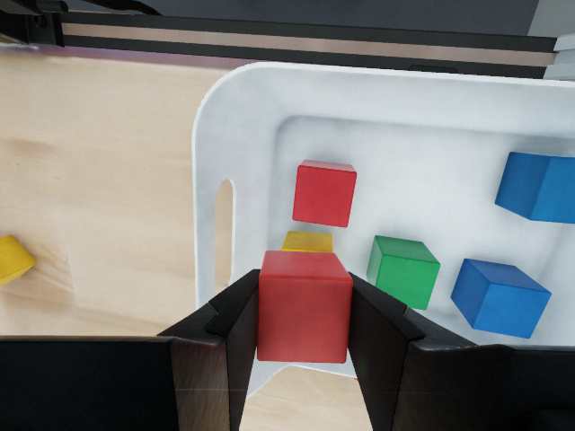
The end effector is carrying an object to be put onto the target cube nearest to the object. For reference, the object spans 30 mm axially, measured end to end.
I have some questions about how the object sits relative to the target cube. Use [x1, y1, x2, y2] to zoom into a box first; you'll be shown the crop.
[180, 110, 420, 350]
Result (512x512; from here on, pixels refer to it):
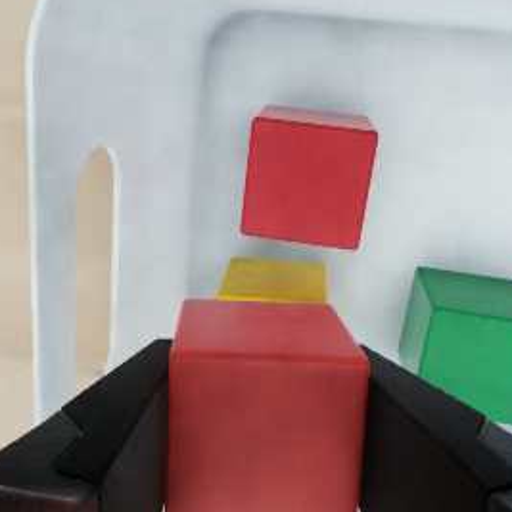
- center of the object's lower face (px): (254, 371)
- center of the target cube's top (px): (268, 349)
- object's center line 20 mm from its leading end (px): (260, 419)
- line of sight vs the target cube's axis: 30°
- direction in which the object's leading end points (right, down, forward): [-0.01, -0.15, 0.99]
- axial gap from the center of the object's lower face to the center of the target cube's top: 36.2 mm
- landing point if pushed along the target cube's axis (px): (269, 296)
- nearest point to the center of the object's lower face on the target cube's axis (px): (253, 436)
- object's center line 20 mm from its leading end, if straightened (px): (241, 435)
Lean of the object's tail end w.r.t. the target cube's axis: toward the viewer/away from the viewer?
toward
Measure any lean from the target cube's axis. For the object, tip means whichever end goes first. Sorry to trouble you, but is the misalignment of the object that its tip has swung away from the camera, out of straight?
Yes
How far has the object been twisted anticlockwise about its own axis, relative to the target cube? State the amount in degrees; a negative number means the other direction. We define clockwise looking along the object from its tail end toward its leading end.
-1
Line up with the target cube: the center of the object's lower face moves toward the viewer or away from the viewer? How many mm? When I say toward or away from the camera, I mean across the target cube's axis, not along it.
15.5 mm away
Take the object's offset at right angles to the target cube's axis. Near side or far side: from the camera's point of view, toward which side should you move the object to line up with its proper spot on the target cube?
Far side
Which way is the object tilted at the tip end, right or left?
Left
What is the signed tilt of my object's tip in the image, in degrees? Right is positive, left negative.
-8°
